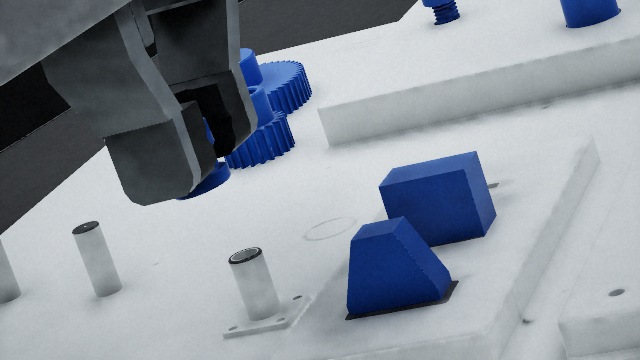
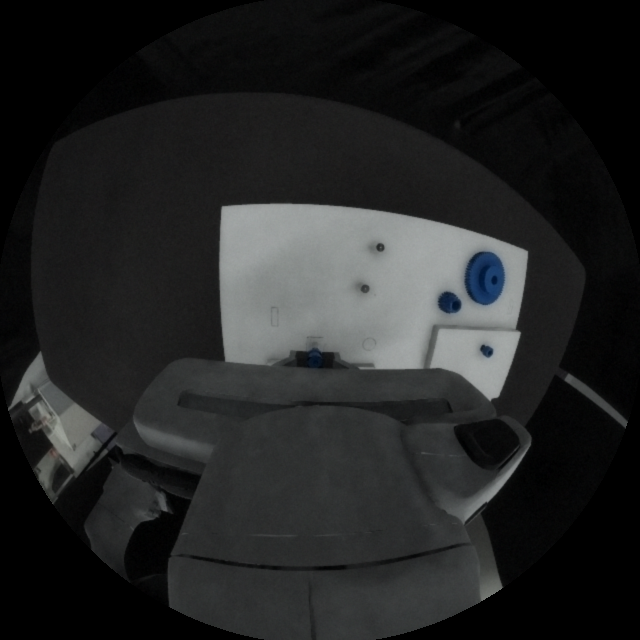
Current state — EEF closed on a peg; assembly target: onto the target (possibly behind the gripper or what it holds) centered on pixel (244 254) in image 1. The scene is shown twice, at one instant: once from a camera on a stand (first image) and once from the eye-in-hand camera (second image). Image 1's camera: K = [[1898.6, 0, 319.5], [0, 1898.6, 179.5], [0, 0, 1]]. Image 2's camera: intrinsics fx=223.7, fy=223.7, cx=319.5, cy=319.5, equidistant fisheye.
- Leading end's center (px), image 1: [203, 187]
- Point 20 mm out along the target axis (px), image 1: [216, 176]
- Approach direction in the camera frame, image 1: [0.31, 0.91, 0.27]
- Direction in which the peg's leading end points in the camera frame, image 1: [0.38, 0.90, 0.22]
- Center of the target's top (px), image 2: [315, 351]
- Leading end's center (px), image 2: [314, 356]
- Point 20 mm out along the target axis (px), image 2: [315, 361]
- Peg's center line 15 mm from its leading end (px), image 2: [314, 362]
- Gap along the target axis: 18.4 mm
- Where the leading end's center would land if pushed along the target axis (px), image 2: [314, 348]
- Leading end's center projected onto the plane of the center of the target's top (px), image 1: [228, 258]
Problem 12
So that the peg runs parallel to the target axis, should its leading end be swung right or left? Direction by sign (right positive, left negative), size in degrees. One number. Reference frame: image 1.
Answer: -4
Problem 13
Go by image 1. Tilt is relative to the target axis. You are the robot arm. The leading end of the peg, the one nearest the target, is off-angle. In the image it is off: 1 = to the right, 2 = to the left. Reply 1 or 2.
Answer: 1
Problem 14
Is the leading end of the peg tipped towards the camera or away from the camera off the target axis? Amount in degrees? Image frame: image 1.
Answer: 3 degrees towards
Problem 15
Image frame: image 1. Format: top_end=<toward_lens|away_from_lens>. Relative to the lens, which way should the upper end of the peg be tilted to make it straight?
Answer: top_end=toward_lens
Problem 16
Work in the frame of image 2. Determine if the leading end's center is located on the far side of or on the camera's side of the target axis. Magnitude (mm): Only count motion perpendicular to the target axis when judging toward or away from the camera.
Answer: 3.9 mm to the camera's side
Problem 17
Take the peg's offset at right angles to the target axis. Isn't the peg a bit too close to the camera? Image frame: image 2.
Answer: Yes
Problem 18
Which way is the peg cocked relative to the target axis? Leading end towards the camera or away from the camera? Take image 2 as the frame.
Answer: Away
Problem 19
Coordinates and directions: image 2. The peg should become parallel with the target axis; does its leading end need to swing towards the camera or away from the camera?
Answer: Towards
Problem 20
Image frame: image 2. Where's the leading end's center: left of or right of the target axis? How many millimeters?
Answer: 0.6 mm left
